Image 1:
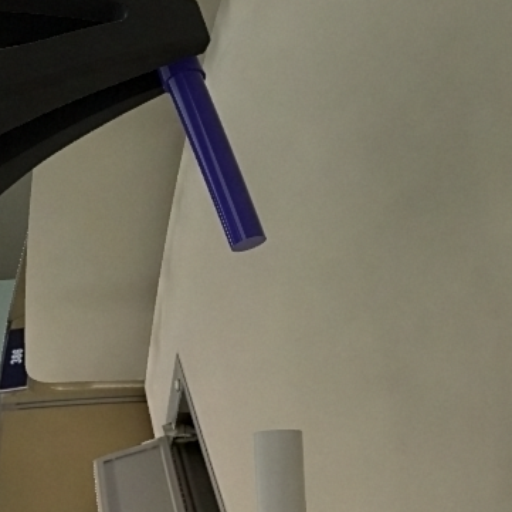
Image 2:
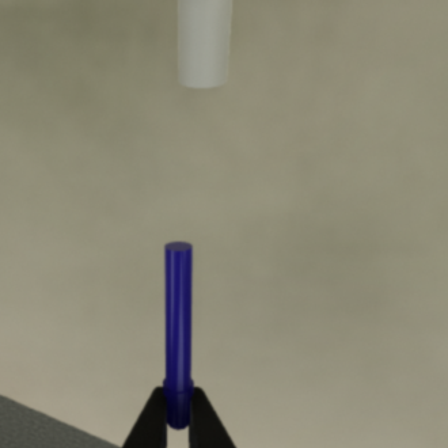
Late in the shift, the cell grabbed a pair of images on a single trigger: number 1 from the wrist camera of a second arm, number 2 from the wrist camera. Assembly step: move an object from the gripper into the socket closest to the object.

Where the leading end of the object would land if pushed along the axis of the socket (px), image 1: [256, 429]
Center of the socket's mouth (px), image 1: [277, 432]
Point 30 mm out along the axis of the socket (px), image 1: [269, 264]
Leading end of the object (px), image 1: [248, 244]
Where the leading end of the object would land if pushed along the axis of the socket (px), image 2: [176, 91]
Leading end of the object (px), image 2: [178, 246]
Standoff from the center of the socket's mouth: 31.4 mm
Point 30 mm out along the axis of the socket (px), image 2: [198, 226]
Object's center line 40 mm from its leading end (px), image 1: [179, 69]

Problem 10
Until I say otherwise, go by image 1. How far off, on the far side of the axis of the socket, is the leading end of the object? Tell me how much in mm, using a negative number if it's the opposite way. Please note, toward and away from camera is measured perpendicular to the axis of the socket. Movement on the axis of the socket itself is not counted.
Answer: -6.0
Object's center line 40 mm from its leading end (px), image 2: [178, 394]

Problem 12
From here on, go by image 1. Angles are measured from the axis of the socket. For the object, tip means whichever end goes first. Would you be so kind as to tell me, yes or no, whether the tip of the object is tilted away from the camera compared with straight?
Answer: Yes

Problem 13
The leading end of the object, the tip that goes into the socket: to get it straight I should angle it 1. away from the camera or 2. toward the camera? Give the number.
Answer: 2
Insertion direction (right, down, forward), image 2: [-0.04, -0.75, -0.66]

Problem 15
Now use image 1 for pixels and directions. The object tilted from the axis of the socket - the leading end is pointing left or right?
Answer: Right

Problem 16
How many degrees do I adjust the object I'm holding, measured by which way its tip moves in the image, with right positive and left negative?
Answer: -16°
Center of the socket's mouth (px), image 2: [202, 80]

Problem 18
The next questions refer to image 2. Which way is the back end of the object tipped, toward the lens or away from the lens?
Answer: Toward the lens
